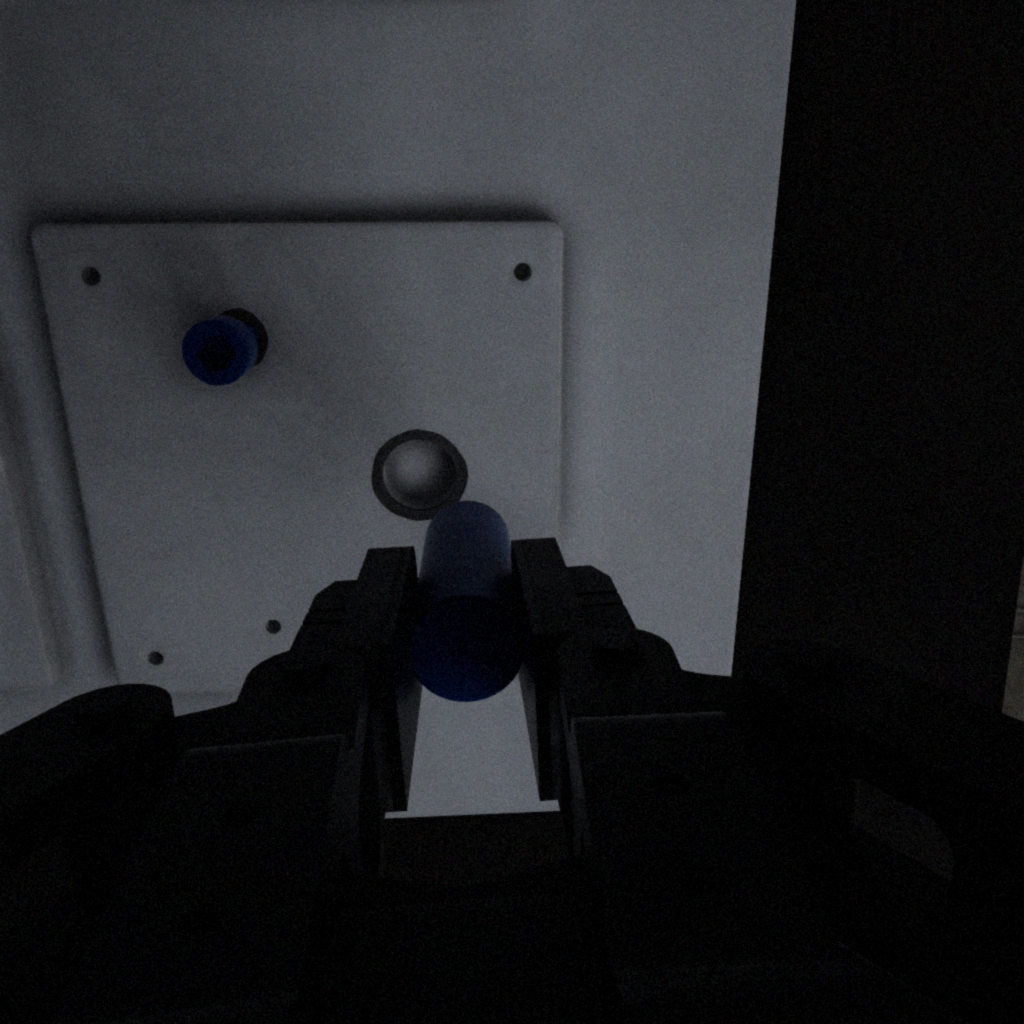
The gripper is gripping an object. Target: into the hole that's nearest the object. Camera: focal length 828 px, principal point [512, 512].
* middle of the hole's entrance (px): [419, 475]
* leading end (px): [467, 540]
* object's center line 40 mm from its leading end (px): [466, 624]
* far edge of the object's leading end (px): [464, 579]
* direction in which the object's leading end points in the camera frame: [-0.05, -0.28, 0.96]
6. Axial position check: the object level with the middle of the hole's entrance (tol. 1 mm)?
no
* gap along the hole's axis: 33.5 mm
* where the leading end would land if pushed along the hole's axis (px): [466, 486]
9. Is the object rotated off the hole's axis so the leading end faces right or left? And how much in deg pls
right, 1°
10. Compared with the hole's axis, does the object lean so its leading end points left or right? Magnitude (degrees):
right, 1°
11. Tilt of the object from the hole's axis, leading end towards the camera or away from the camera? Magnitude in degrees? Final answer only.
away, 3°
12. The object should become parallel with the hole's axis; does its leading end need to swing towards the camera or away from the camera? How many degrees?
towards, 3°
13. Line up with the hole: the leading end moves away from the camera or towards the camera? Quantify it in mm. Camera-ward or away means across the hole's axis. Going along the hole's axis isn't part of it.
towards, 1.8 mm
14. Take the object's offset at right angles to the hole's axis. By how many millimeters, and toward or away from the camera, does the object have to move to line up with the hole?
1.8 mm toward the camera.
